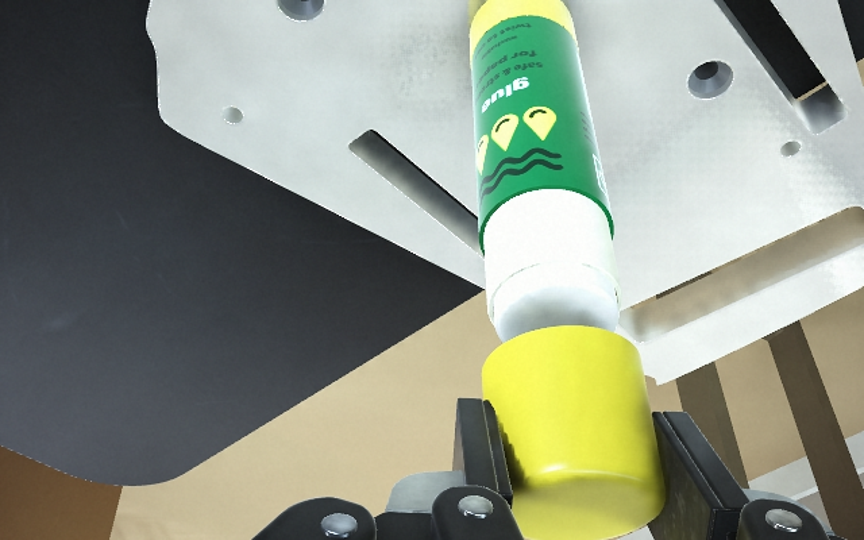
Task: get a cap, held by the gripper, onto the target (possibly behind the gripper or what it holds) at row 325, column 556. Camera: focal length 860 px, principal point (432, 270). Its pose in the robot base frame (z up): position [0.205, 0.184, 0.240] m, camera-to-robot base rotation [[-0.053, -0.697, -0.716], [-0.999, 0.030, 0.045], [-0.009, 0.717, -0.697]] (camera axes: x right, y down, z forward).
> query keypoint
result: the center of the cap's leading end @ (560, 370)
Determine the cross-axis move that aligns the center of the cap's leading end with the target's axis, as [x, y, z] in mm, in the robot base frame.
[5.5, 0.4, 0.0]
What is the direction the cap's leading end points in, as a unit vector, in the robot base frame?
[0.09, 0.02, -1.00]
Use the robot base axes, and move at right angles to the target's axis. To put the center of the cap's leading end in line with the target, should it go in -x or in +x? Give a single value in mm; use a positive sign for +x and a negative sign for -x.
5.5
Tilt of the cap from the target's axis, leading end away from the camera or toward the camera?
toward
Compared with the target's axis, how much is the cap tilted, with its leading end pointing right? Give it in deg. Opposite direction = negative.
0
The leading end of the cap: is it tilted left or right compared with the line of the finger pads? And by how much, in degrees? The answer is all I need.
2° left
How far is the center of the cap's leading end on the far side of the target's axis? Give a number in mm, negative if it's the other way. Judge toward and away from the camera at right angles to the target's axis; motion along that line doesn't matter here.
5.5
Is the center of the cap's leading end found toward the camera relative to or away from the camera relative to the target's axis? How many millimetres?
5.5 mm away
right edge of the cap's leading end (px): (641, 361)
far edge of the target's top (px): (561, 363)
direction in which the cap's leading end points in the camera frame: [-0.01, -0.78, 0.63]
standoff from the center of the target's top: 6.9 mm
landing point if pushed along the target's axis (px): (557, 343)
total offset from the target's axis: 5.5 mm
